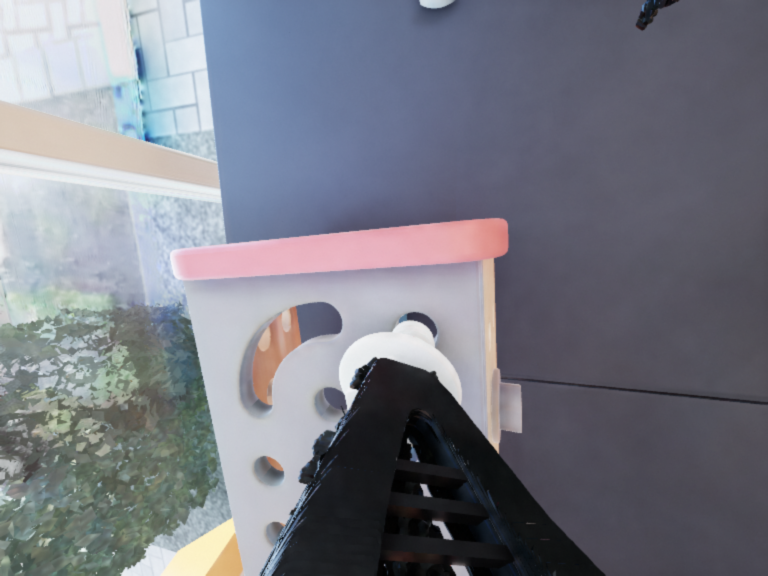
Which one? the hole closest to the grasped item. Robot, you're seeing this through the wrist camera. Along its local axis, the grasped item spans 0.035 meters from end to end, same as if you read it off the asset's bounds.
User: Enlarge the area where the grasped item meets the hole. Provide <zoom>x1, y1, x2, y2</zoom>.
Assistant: <zoom>360, 290, 460, 390</zoom>
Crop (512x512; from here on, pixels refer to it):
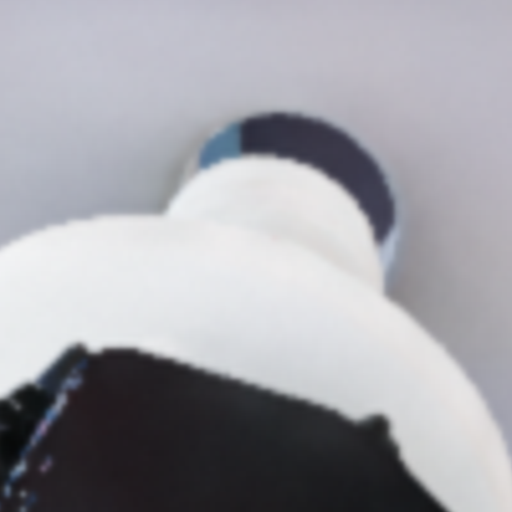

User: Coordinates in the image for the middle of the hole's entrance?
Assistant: (284,222)

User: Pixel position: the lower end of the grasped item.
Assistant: (276,233)

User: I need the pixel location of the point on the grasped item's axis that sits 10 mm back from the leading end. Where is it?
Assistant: (245,323)

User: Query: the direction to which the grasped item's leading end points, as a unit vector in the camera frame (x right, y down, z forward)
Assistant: [0.28, -0.41, 0.87]

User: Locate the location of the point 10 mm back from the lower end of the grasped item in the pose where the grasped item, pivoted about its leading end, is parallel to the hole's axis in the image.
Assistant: (254,289)

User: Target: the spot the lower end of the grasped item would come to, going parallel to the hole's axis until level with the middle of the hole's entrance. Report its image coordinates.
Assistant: (282,219)

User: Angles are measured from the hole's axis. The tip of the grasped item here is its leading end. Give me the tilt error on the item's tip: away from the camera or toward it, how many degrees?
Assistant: Toward the camera, 14°

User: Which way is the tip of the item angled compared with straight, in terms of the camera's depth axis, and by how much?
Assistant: Toward the camera, 14°
